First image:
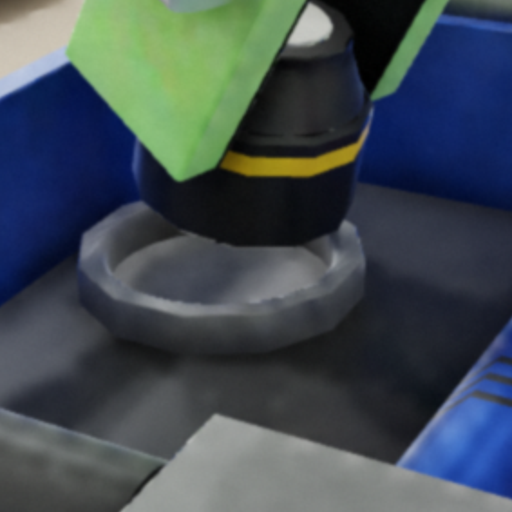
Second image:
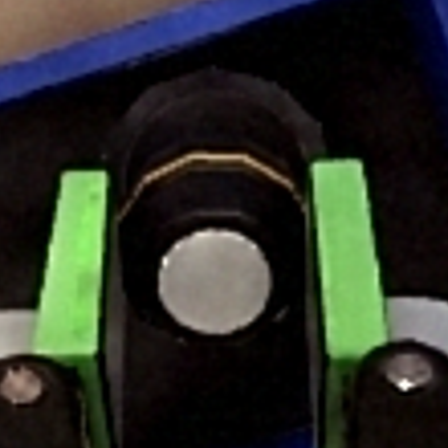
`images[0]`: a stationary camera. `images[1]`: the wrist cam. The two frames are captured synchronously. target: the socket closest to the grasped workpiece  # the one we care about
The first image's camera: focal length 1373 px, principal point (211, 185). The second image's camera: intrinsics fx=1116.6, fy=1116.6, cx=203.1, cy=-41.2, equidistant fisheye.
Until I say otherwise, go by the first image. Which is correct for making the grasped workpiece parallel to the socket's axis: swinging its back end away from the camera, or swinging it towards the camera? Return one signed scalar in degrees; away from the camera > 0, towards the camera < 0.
8

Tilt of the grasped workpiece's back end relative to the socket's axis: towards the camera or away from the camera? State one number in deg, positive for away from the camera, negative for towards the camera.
-8

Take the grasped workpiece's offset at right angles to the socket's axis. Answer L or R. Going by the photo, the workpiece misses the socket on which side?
R

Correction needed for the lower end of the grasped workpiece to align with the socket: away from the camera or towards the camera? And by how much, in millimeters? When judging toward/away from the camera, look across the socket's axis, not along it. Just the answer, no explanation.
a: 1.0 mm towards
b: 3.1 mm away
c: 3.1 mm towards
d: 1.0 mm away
b

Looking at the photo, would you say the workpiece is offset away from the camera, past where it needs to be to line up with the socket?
No

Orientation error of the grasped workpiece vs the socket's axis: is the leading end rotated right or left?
Left

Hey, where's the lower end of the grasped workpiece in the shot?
(241, 189)

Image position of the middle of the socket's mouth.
(220, 245)

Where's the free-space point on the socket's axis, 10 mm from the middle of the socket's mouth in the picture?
(218, 177)

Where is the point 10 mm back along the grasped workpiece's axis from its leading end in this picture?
(253, 123)

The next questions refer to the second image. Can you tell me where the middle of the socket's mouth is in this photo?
(216, 186)

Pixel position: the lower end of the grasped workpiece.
(215, 221)

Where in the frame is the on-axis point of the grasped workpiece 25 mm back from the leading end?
(214, 284)

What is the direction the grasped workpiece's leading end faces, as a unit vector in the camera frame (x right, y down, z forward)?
[0.01, -0.11, 0.99]

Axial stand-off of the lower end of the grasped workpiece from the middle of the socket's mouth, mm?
9.6 mm

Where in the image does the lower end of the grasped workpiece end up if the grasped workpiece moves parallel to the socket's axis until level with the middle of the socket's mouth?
(216, 212)

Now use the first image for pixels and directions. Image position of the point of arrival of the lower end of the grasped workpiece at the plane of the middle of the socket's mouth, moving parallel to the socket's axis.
(242, 255)

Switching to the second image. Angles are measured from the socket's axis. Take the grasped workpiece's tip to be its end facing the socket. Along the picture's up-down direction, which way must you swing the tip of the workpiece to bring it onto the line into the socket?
Downward

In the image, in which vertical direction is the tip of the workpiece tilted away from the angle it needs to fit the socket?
Up
